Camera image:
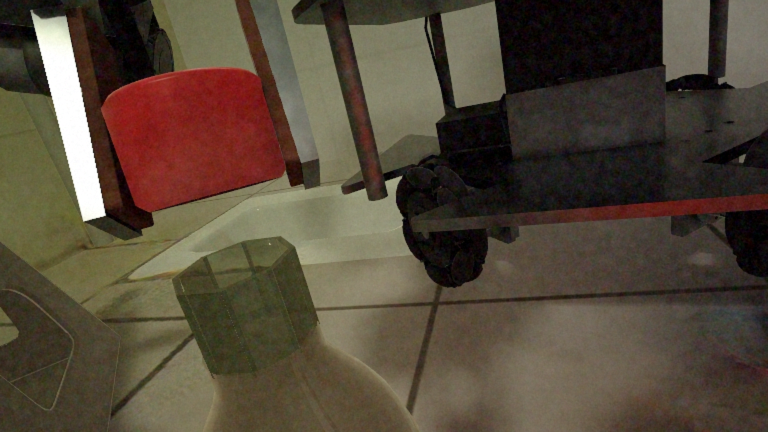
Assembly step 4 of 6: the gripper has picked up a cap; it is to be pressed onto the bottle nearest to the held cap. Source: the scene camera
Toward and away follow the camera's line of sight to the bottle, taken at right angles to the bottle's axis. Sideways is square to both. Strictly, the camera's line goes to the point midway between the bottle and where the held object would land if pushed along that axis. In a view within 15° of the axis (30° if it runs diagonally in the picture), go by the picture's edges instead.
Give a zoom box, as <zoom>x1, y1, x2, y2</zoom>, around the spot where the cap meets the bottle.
<zoom>60, 40, 390, 370</zoom>
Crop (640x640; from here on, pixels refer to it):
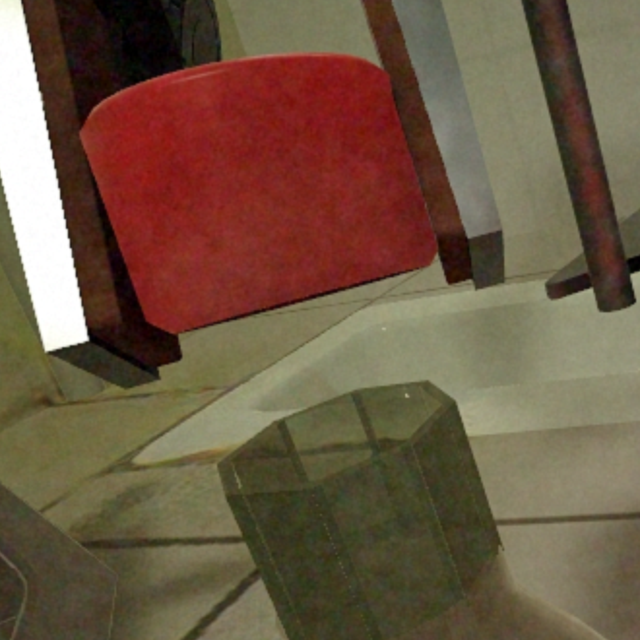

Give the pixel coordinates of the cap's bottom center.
(308, 298)

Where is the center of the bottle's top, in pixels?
(337, 432)

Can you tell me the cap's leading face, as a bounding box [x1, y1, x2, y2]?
[158, 261, 442, 338]

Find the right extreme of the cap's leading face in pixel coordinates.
(441, 262)

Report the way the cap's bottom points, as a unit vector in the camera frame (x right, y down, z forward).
[0.26, 0.96, 0.13]

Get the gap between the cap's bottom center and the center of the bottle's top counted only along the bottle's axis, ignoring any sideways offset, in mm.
13.5

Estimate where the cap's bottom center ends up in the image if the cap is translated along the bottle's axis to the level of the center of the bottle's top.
(348, 406)

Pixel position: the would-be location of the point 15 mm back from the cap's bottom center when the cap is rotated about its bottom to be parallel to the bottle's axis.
(259, 165)

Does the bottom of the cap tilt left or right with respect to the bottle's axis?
left

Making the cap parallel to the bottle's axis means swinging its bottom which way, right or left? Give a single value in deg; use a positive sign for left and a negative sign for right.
-2

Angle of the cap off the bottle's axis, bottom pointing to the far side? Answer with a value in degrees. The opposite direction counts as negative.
-11

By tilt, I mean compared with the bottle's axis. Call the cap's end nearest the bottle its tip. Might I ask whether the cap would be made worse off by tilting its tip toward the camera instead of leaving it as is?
Yes

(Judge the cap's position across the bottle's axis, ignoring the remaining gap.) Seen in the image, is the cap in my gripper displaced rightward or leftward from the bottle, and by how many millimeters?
Rightward, 2.1 mm

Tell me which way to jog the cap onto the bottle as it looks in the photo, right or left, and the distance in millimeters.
Left, 2.1 millimeters

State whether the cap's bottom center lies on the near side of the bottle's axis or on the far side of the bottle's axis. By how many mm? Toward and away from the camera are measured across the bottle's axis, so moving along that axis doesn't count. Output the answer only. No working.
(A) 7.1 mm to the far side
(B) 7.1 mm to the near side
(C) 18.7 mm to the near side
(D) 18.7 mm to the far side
A
